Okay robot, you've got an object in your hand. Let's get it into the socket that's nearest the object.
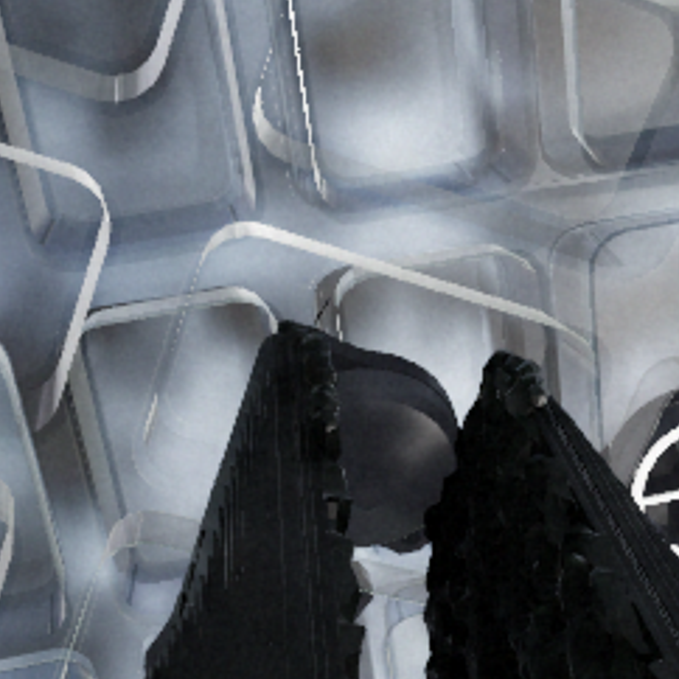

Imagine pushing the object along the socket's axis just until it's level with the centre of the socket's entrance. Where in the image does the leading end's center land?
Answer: (349, 416)
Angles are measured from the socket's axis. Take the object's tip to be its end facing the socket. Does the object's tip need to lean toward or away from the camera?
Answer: It needs to lean away from the camera.
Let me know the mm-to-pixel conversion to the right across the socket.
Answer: 10.3
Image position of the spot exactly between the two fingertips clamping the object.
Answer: (384, 387)
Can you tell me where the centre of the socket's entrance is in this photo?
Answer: (378, 410)
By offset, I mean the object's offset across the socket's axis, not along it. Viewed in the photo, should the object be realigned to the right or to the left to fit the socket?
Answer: Right
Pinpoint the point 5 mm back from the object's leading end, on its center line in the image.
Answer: (362, 470)
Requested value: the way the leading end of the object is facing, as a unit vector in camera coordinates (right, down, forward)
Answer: [-0.14, -0.49, 0.86]
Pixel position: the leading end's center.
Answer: (355, 437)
